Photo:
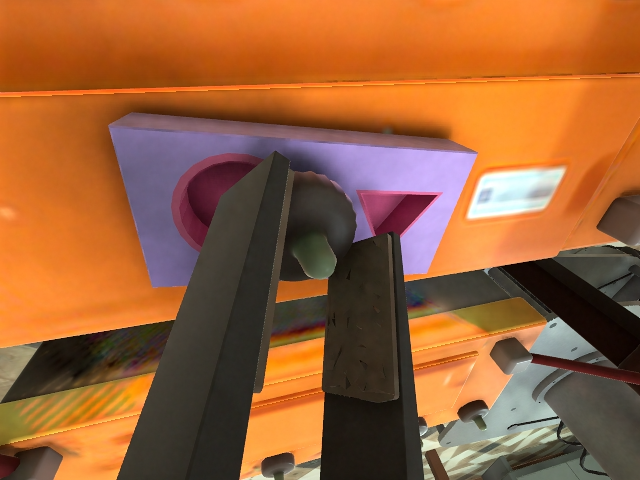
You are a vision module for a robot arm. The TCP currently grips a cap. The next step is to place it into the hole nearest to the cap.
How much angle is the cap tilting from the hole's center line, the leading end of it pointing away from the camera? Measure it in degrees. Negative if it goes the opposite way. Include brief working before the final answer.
Leading end at [296, 222]
20 mm back along its center line: [318, 260]
If it were straight, that would be at [307, 260]
The difference has a component of 1.8 px away from the camera
At about 2.93 px/mm, that's 1.8 / 2.93 = 0.6 mm
Its tail end leans asin(0.6 / 20) = 2° that way, so its leading end points towards the camera
Answer: -2

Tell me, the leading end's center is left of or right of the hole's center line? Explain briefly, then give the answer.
Leading end at [296, 222], hole at [239, 215]
Gap along the axis ≈ 11.4 mm
Pushed straight in, it lands at [292, 206]
Its miss has a component of 52.9 px right
Scale that way ≈ 2.88 px/mm
Offset = 52.9 / 2.88 = 18.4 mm
Answer: right

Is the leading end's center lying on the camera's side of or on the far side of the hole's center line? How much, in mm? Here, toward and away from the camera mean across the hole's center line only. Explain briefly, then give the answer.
Leading end at [296, 222], hole at [239, 215]
Gap along the axis ≈ 11.4 mm
Pushed straight in, it lands at [292, 206]
Its miss has a component of 3.0 px towards the camera
Scale that way ≈ 2.53 px/mm
Offset = 3.0 / 2.53 = 1.2 mm
Answer: 1.2 mm to the camera's side

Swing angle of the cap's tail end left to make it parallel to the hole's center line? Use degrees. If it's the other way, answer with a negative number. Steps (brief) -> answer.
Leading end at [296, 222]
20 mm back along its center line: [318, 260]
If it were straight, that would be at [307, 260]
The difference has a component of 10.3 px right
At about 3.7 px/mm, that's 10.3 / 3.7 = 2.8 mm
Its tail end leans asin(2.8 / 20) = 8° that way, so its leading end points left
Answer: 8
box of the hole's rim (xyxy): [179, 160, 294, 258]
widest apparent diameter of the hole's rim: 115 px
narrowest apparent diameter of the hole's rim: 98 px
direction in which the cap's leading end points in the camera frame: [-0.35, -0.55, 0.76]
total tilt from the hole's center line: 8 degrees
